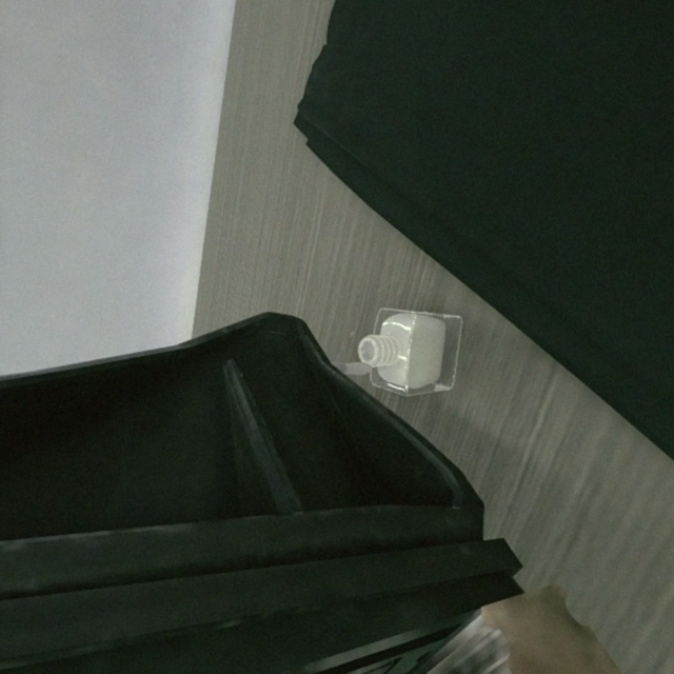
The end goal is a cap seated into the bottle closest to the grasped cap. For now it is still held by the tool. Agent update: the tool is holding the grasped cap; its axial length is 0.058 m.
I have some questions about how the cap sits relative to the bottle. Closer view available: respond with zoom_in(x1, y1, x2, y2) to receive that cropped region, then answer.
zoom_in(310, 330, 420, 440)
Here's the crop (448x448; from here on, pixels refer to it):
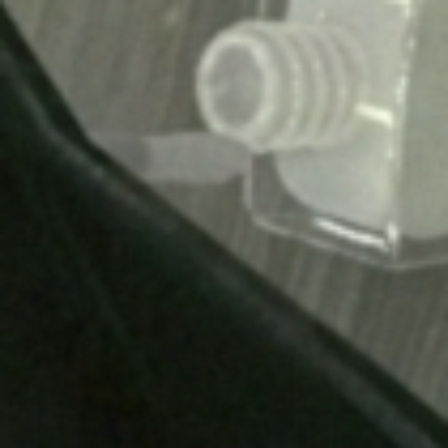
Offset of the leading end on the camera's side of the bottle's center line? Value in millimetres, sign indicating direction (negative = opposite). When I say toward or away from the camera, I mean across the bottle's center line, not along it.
1.9
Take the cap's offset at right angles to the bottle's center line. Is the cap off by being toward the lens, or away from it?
Toward the lens, 1.9 mm.
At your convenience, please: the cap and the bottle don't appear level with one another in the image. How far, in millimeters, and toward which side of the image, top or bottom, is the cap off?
Toward the bottom, 6.2 mm
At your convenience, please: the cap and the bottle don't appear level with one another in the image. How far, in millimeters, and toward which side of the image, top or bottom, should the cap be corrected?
Toward the top, 6.2 mm
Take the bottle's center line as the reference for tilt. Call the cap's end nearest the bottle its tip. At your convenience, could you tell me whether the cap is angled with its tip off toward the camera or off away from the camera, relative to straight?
Toward
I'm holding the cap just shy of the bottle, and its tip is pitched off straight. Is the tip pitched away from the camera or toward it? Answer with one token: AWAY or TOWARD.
TOWARD
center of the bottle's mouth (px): (232, 86)
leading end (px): (244, 155)
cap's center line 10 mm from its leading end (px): (152, 158)
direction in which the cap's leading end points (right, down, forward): [0.82, 0.03, 0.57]
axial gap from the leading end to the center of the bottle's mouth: 0.8 mm
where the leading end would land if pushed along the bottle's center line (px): (250, 155)
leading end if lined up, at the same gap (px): (226, 86)
